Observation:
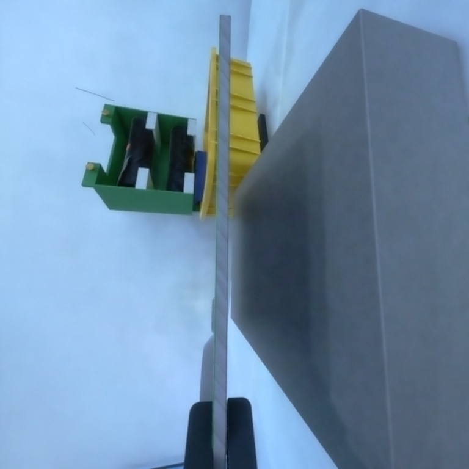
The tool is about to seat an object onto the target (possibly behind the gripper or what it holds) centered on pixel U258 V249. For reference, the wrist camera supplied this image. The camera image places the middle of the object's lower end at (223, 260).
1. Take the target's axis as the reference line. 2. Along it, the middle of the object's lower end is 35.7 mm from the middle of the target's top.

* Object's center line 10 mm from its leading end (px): (211, 260)
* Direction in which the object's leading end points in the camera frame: [1.00, 0.01, 0.07]
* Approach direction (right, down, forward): [0.97, 0.05, 0.22]
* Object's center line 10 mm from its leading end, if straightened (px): (211, 260)
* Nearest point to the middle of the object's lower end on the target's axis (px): (221, 248)
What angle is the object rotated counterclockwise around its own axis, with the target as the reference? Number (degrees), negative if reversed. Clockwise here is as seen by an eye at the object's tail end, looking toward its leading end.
-1
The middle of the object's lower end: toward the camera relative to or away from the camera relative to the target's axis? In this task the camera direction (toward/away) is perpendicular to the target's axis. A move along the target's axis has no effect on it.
Toward
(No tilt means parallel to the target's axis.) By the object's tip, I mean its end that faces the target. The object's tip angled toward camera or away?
toward
